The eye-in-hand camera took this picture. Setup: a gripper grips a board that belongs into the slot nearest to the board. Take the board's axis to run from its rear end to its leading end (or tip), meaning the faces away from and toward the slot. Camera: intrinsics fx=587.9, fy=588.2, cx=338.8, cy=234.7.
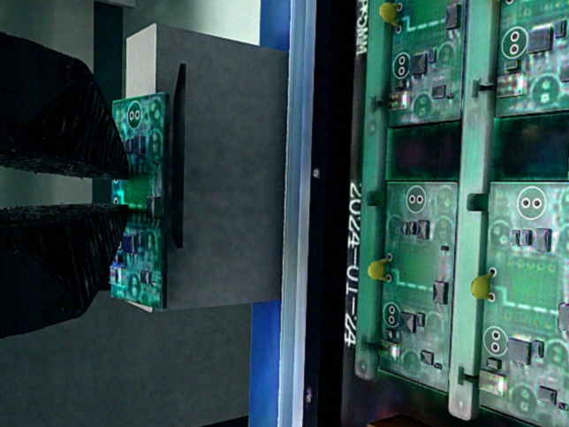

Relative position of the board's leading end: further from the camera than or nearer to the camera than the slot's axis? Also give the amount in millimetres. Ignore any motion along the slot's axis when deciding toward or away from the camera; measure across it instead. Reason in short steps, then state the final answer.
Leading end at x=111, y=199, slot at x=178, y=156
Gap along the axis ≈ 1.9 mm
Pushed straight in, it lands at x=109, y=199
Its miss has a component of 70.4 px nearer to the camera
Scale that way ≈ 2.78 px/mm
Offset = 70.4 / 2.78 = 25.3 mm
Answer: 25.3 mm nearer
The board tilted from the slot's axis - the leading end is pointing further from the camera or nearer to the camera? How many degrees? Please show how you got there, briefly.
Leading end at x=111, y=199
30 mm back along its center line: x=159, y=201
If it were straight, that would be at x=143, y=202
The difference has a component of 16.6 px further from the camera
At about 3.22 px/mm, that's 16.6 / 3.22 = 5.2 mm
Its rear end leans asin(5.2 / 30) = 10° that way, so its leading end points nearer to the camera
Answer: 10° nearer
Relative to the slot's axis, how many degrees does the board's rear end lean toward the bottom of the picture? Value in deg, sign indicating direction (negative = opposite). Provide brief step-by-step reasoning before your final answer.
Leading end at x=111, y=199
30 mm back along its center line: x=159, y=201
If it were straight, that would be at x=143, y=202
The difference has a component of 0.4 px toward the bottom of the picture
At about 3.3 px/mm, that's 0.4 / 3.3 = 0.1 mm
Its rear end leans asin(0.1 / 30) = 0° that way
Answer: 0
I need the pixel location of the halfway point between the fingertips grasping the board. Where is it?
x=115, y=191
